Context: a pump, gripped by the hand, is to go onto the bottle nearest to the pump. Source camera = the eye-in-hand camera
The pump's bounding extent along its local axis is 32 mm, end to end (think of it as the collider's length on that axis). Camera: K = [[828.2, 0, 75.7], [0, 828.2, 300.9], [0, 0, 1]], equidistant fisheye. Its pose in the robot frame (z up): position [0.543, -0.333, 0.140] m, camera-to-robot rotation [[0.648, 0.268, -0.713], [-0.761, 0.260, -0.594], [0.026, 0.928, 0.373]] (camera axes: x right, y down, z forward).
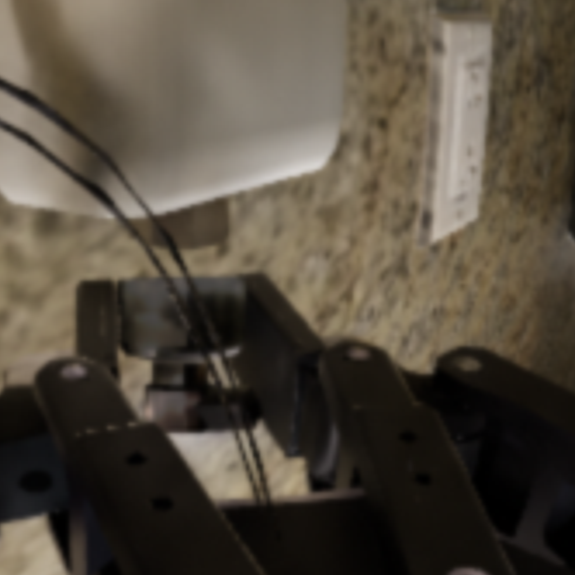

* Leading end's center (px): x=180, y=274
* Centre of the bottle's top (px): x=179, y=234
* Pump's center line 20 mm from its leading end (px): x=179, y=375
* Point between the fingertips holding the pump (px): x=172, y=316
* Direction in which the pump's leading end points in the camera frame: [0.00, -1.00, -0.06]
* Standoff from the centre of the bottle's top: 8.2 mm
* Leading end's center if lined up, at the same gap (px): x=179, y=274
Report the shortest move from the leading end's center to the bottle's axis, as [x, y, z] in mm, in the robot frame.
[-0.3, 0.1, 0.0]
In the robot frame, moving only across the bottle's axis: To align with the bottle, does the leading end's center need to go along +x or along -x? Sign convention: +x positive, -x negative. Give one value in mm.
-0.3
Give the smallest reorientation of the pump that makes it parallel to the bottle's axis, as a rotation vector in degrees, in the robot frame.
[13, -13, 0]
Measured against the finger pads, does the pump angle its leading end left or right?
Right
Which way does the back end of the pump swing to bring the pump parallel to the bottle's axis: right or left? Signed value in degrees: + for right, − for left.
-1
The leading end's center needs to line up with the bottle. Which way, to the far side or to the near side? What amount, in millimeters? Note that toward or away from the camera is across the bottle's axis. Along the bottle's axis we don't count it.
Can't tell exactly from this view: probably between 2.0 mm to the near side and 8.0 mm to the far side. I'd look again from closer, or from another side.
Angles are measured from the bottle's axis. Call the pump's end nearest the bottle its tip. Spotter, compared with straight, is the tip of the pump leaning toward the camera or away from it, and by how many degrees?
Away from the camera, 18°
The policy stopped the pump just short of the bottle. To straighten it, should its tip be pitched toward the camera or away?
Its tip should be pitched toward the camera.
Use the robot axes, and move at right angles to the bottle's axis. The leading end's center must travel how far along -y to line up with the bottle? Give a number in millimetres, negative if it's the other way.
-0.1
